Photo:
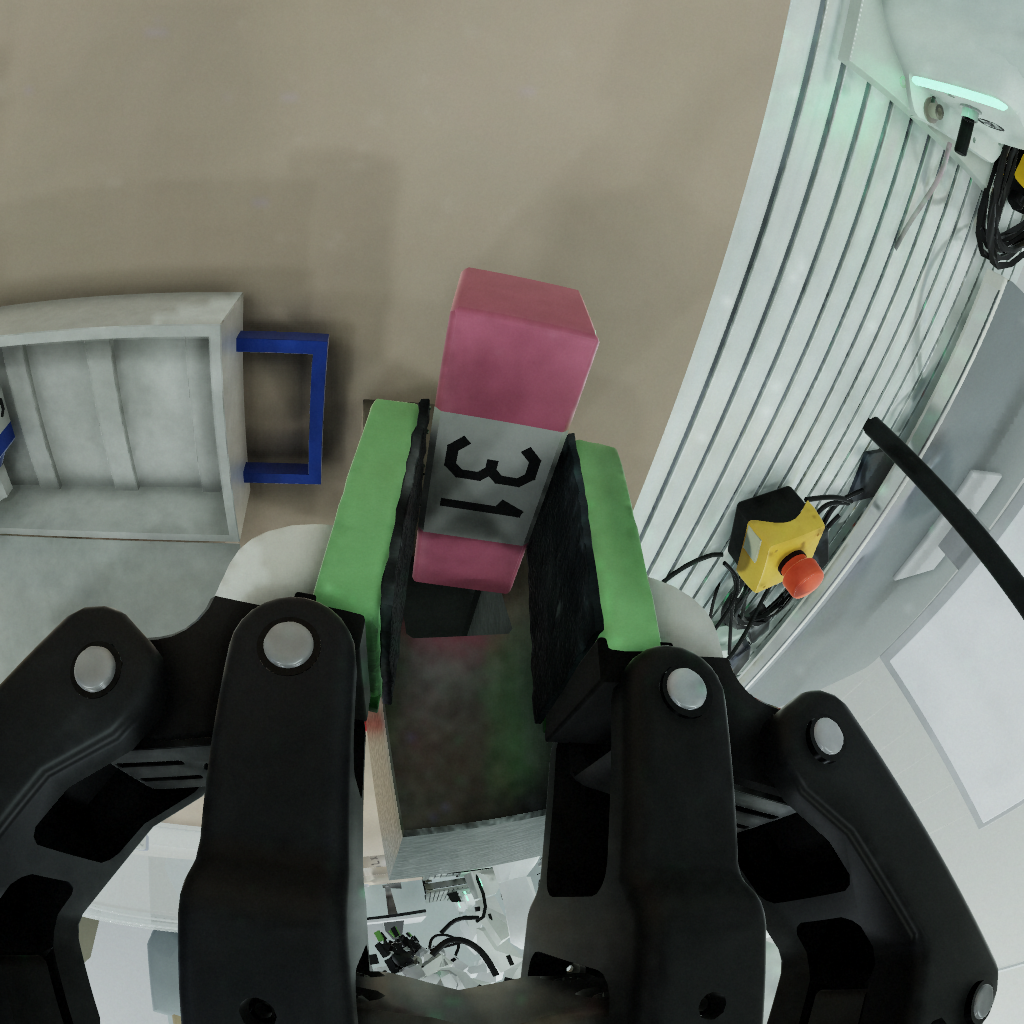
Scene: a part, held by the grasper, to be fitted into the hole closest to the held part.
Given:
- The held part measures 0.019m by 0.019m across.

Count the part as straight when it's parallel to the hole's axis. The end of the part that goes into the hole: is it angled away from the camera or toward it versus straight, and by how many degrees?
Away from the camera, 5°
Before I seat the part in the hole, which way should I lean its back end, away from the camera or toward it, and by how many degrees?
Away from the camera, by 5 degrees.
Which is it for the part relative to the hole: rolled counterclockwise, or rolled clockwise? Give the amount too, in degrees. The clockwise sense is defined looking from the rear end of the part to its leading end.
Clockwise, 13°
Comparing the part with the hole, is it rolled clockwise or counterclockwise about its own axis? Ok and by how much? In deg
Clockwise, 13°
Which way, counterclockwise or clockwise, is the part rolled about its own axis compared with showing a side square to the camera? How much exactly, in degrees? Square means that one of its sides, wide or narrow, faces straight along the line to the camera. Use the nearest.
Counterclockwise, 7°
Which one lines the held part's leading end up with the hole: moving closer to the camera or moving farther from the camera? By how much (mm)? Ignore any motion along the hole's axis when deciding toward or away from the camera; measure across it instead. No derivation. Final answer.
Closer, 8.7 mm
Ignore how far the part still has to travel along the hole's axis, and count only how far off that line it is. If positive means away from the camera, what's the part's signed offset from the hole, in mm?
+8.7 mm
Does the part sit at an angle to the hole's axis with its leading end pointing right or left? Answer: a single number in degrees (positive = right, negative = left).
1
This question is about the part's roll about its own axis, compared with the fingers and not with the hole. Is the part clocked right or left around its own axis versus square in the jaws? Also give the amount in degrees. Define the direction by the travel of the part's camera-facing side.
0°
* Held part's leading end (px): (463, 553)
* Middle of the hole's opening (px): (452, 593)
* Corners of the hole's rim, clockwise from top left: (396, 556), (490, 556), (513, 633), (406, 638)
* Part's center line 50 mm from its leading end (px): (519, 321)
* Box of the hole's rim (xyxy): [396, 556, 513, 638]
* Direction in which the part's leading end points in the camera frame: [-0.22, 0.70, 0.68]
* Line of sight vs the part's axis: 41°
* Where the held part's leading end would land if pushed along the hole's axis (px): (460, 563)
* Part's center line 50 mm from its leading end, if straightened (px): (529, 314)
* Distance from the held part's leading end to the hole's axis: 8.7 mm
